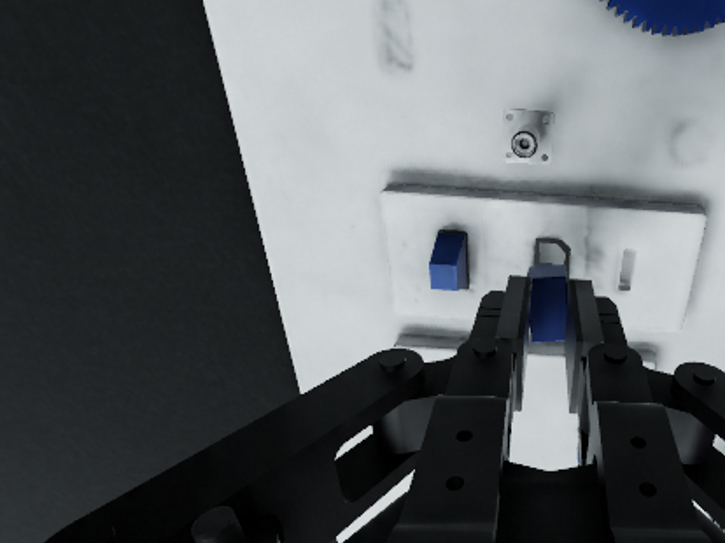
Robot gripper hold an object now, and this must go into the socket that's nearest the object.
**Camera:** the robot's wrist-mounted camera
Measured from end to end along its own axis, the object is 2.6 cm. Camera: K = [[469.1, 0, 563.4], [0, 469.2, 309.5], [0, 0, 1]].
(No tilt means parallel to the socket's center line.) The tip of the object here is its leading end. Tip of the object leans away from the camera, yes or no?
Yes
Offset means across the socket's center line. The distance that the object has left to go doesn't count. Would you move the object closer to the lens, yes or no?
Yes
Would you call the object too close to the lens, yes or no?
No
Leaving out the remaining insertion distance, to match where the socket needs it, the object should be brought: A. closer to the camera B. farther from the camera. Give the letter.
A
